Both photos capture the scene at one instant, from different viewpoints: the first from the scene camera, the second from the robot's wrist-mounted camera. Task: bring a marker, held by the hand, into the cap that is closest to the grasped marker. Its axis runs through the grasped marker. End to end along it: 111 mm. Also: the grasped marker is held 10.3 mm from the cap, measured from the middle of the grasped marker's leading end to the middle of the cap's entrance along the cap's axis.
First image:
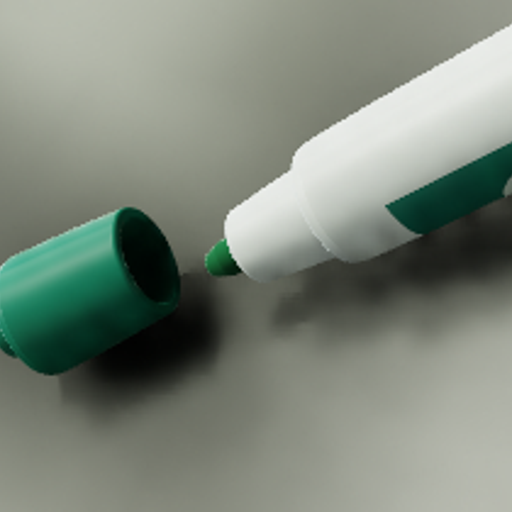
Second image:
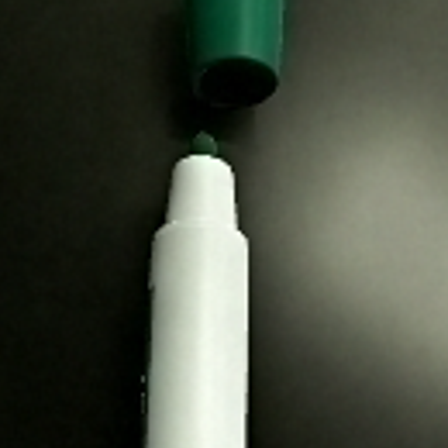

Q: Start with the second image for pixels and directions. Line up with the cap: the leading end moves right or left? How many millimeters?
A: right, 5.4 mm

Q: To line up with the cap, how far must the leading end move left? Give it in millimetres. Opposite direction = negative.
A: -5.4

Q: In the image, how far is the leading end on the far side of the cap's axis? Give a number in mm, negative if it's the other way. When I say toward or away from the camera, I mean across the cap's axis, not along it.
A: 0.3

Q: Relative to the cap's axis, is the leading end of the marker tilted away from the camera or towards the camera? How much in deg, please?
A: away, 6°

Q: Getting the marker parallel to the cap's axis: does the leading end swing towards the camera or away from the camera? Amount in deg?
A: towards, 6°

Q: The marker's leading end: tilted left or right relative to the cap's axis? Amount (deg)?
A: 0°

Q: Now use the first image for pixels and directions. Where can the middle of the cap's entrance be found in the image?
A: (149, 259)

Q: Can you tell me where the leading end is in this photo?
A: (211, 266)

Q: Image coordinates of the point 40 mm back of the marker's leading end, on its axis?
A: (455, 140)

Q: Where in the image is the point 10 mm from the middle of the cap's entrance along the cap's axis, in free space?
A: (205, 234)

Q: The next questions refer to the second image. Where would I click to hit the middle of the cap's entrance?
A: (234, 85)

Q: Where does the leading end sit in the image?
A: (204, 138)

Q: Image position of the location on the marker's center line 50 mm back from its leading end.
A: (195, 397)

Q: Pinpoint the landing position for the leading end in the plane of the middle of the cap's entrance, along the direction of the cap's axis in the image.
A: (205, 84)

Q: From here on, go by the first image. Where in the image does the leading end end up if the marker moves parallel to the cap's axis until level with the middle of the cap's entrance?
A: (152, 292)

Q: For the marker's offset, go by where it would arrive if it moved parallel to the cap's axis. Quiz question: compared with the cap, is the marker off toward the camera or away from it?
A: Toward it

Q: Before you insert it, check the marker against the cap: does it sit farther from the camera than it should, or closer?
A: Closer
